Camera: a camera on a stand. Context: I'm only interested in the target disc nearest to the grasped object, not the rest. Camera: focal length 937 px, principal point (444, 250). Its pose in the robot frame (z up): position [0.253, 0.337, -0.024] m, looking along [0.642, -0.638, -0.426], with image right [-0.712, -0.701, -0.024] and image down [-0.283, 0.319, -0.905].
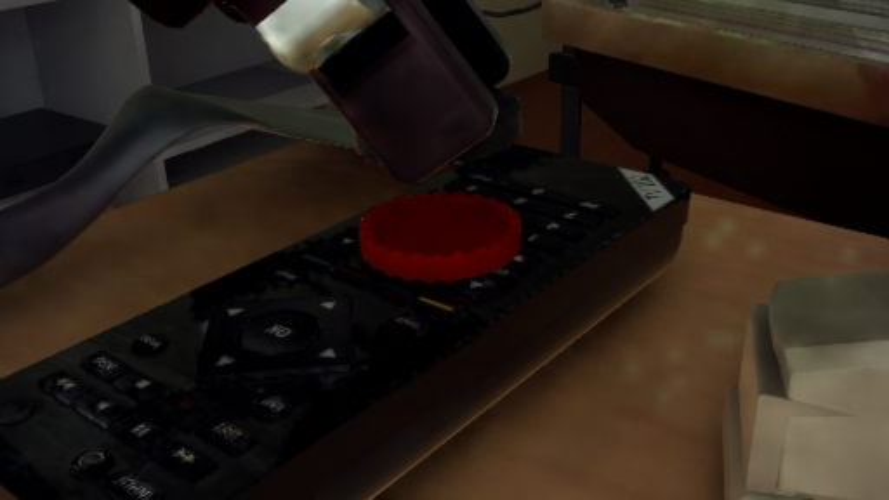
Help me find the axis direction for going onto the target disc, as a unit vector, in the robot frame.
[0.00, 0.00, -1.00]
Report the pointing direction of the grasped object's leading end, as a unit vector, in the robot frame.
[-0.04, -0.06, -1.00]
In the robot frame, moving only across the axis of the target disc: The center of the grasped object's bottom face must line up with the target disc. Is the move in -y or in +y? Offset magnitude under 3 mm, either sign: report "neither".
neither
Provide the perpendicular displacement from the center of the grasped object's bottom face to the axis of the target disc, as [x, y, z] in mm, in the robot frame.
[0.0, 0.4, 0.0]
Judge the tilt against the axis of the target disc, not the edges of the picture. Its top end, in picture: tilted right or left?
left
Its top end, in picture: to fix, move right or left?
right
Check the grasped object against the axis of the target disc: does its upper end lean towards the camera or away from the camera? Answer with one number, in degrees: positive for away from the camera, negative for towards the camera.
-1
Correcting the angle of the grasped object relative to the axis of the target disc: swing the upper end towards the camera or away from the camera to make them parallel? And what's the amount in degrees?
away, 1 deg
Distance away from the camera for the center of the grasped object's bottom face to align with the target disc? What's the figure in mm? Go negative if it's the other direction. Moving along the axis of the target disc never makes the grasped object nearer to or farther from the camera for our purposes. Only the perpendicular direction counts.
-0.3
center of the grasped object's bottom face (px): (438, 139)
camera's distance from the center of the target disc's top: 19.2 cm
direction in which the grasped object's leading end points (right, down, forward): [0.10, 0.89, 0.44]
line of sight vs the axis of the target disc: 67 deg
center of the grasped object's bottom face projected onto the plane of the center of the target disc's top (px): (440, 219)
